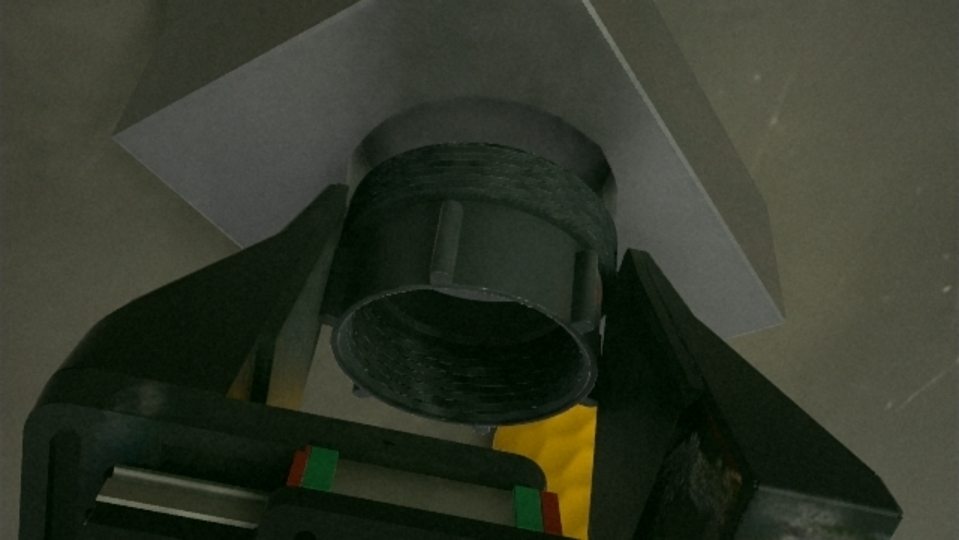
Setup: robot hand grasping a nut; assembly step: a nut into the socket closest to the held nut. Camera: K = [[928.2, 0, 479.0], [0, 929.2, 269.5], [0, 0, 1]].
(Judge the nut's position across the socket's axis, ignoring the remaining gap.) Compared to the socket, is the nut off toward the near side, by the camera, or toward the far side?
Toward the near side, 5.4 mm.
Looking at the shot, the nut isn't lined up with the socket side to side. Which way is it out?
Right
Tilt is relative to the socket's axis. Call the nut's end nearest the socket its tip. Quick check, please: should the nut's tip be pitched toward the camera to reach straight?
No
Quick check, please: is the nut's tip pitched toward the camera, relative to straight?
Yes
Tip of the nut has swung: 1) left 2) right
2
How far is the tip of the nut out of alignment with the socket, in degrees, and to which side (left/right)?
2.0 degrees, right
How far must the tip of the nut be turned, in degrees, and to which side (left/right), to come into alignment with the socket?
2.0 degrees, left
